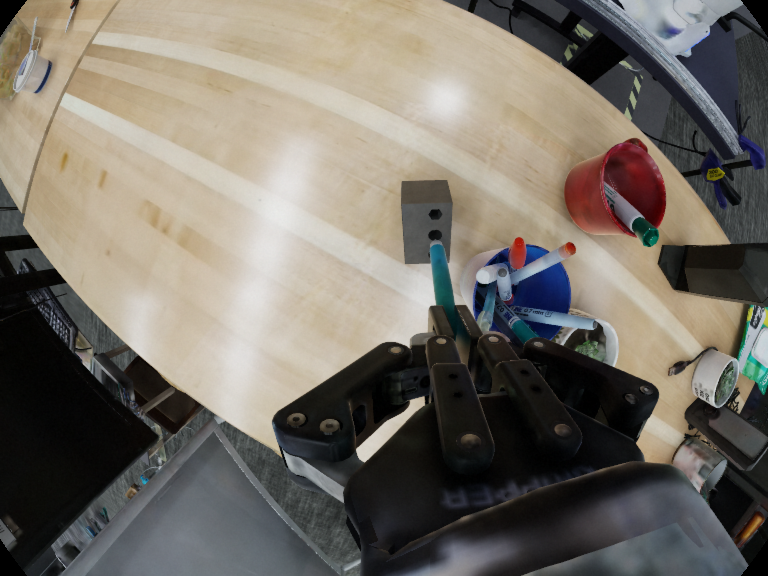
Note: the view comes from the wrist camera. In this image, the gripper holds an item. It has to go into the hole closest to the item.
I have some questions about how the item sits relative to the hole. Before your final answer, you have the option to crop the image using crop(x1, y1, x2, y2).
crop(380, 200, 480, 300)
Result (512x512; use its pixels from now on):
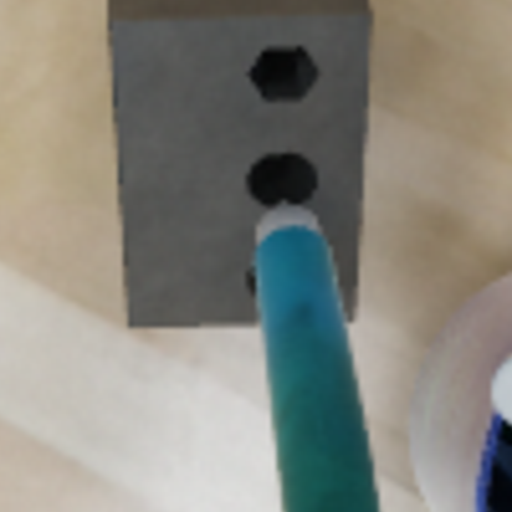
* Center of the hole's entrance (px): (282, 181)
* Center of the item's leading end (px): (283, 203)
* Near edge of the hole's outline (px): (279, 152)
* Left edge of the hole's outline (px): (246, 184)
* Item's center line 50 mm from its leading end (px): (318, 418)
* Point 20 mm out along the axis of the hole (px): (292, 266)
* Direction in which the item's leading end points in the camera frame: [0.05, -0.63, 0.78]
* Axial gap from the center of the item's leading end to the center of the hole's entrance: 9.7 mm
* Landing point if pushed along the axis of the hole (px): (279, 163)
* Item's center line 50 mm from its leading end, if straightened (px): (309, 457)
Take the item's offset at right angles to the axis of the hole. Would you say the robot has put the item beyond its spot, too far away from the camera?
No
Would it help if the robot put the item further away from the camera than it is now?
Yes
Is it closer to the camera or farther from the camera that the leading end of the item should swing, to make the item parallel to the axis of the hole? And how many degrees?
Closer, 7°
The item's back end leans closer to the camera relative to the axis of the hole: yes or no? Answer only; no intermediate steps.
Yes
